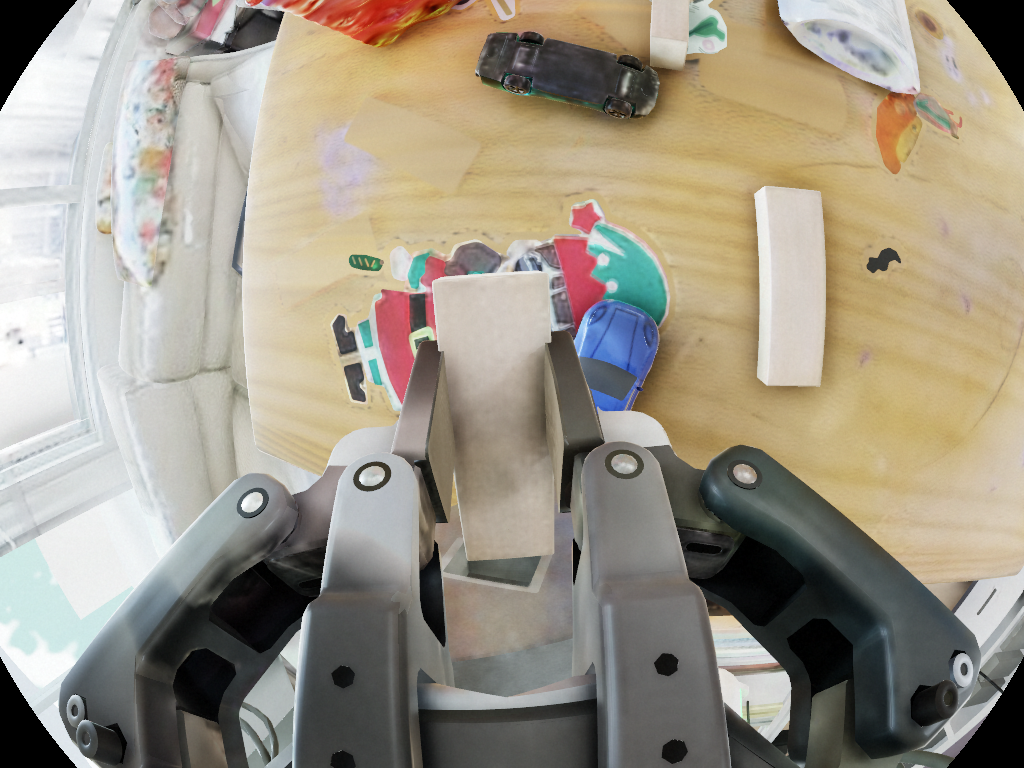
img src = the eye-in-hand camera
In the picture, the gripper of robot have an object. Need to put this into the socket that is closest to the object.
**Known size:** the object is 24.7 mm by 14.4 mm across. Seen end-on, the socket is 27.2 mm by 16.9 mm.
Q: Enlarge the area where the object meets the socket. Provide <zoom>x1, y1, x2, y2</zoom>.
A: <zoom>320, 100, 820, 600</zoom>
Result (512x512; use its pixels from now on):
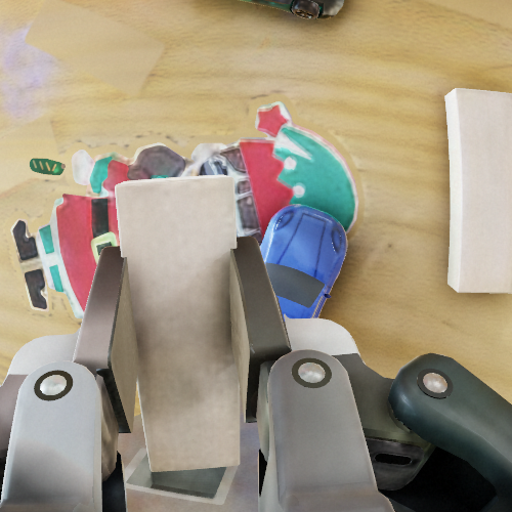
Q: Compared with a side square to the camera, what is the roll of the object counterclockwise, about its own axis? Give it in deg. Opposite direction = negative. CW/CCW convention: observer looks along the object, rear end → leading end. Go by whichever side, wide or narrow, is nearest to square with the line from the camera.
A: 0
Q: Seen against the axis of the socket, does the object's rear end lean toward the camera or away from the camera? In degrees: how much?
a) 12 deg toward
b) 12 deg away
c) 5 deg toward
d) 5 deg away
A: c
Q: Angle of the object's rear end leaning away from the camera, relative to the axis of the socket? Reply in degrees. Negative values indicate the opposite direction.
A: -5
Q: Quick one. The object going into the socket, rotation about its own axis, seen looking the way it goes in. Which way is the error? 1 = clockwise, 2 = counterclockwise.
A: 2
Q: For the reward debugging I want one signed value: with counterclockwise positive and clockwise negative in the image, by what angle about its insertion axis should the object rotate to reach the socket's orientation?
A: -21°
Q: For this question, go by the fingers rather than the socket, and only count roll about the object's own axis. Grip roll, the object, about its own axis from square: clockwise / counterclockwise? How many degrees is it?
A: Counterclockwise, 2 deg
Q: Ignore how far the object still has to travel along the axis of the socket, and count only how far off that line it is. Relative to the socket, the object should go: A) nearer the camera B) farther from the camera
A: B
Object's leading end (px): (194, 453)
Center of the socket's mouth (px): (177, 474)
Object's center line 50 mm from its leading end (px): (181, 288)
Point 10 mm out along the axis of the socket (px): (174, 448)
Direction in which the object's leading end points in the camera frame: [0.05, 0.95, 0.32]
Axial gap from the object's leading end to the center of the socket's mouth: 9 mm
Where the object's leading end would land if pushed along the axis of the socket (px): (195, 476)
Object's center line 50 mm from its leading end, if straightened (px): (180, 283)
